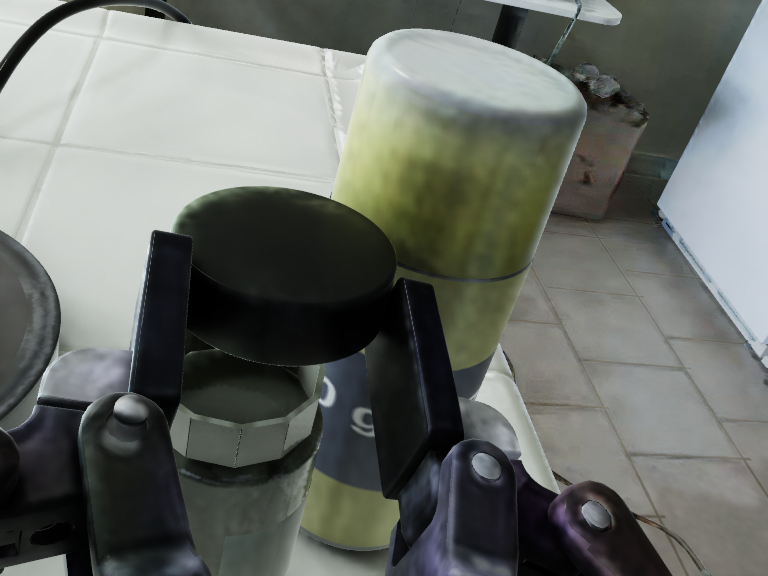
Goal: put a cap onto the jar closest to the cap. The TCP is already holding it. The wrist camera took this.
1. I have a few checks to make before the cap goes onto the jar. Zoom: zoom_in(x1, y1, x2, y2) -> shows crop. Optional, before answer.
zoom_in(40, 160, 400, 520)
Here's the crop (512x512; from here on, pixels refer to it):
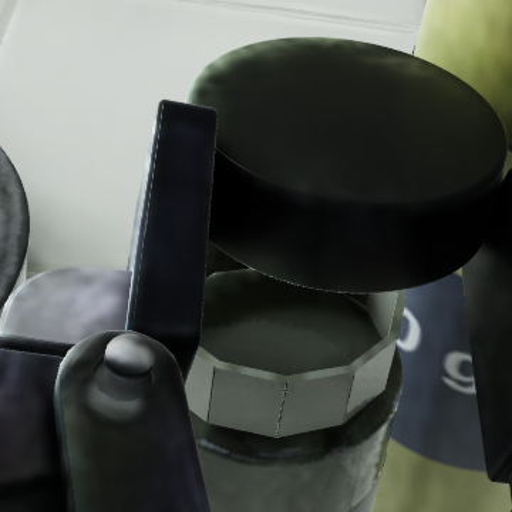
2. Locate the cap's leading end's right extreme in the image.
[489, 219]
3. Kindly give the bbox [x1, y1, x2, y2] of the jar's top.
[151, 209, 405, 381]
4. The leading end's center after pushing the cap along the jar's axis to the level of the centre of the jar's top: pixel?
[320, 287]
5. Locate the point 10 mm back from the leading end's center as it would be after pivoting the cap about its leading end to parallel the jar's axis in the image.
[349, 139]
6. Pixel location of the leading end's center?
[338, 196]
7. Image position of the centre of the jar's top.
[282, 288]
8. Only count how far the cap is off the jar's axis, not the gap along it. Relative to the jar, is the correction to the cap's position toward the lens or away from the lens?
Toward the lens
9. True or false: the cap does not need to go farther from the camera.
True
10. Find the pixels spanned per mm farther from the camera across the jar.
4.4
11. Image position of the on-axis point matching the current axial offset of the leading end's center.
[298, 196]
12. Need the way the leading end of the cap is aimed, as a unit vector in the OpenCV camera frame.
[-0.20, 0.81, 0.55]
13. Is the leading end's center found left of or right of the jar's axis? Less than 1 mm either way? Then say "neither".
right
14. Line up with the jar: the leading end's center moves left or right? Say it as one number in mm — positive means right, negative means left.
-5.5
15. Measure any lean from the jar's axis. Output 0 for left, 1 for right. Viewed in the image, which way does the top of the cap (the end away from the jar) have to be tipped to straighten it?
1
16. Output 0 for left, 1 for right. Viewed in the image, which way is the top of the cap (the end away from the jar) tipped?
0
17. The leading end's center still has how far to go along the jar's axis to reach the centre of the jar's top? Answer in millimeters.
17.6 mm
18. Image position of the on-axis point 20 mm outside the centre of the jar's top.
[300, 182]
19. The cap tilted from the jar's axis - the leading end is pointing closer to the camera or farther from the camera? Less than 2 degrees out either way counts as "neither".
neither
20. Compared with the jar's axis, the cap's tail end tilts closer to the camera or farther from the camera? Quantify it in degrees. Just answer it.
farther, 1 degree
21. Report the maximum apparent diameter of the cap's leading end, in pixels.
312 px
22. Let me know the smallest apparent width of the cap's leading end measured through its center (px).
176 px
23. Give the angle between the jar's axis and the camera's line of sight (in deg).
48 degrees
